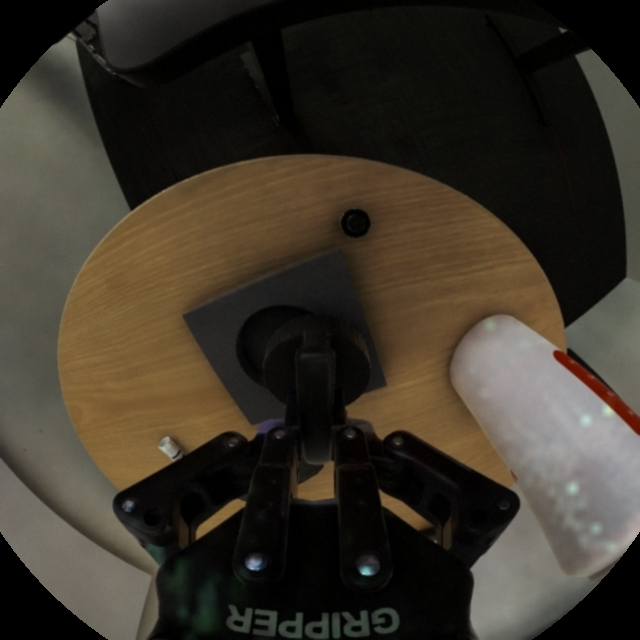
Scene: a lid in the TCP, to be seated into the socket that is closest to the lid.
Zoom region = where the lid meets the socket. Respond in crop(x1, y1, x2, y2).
crop(150, 190, 470, 510)
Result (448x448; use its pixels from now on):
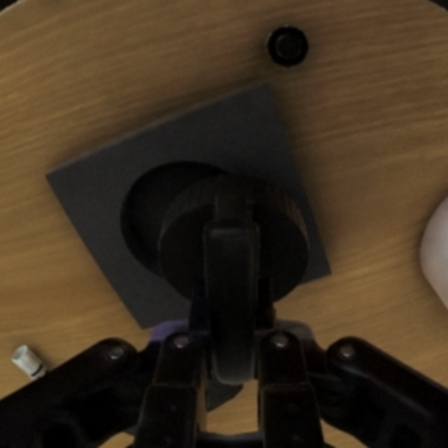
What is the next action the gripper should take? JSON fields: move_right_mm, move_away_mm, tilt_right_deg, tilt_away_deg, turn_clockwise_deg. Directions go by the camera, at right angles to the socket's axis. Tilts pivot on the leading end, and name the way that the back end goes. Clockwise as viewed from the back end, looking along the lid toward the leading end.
{"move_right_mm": -22.4, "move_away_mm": 3.5, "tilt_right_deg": 0, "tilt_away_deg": -8, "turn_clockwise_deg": 0}
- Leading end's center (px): (233, 234)
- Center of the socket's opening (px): (188, 228)
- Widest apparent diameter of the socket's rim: 141 px
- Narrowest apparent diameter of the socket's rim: 122 px
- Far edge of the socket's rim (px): (185, 284)
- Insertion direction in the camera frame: [-0.02, -0.38, 0.92]
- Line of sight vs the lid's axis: 38 degrees
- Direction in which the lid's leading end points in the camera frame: [-0.01, -0.50, 0.86]
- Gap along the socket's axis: 7.7 mm
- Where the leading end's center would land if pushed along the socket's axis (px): (233, 226)
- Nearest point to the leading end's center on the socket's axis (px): (187, 236)
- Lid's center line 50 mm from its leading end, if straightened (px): (234, 301)
